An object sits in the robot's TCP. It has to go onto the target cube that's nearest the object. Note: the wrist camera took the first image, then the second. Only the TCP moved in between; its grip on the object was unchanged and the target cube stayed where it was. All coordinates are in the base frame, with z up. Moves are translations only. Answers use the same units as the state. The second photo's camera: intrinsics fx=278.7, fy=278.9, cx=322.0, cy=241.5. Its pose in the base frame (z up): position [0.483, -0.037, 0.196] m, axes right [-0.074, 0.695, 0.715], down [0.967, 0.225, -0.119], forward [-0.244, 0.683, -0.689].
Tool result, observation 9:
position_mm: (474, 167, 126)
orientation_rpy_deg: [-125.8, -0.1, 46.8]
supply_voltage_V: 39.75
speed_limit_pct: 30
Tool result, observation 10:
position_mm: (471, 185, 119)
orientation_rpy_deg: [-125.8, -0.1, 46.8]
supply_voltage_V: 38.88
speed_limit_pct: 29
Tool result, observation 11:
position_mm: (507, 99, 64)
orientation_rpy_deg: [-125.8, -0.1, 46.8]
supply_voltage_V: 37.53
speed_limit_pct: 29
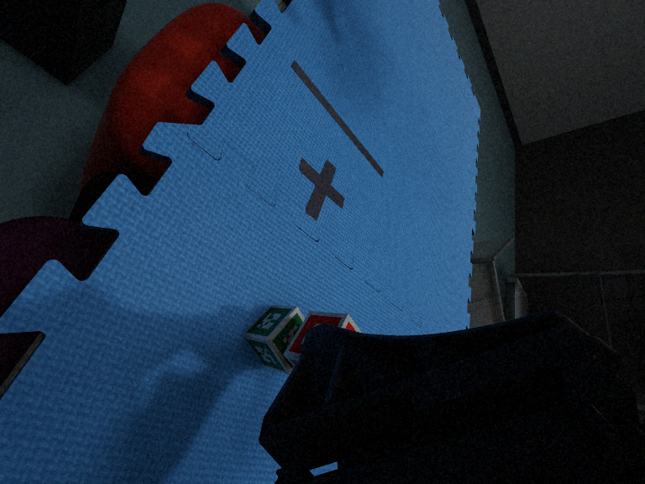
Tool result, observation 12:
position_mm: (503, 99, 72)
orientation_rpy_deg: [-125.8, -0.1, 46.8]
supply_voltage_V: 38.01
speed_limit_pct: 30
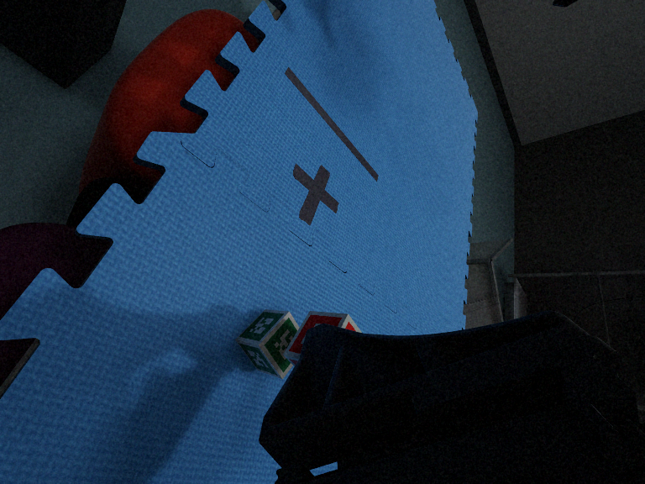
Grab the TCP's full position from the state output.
(503, 99, 72)

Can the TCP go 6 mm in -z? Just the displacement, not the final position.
(0, 0, -6)
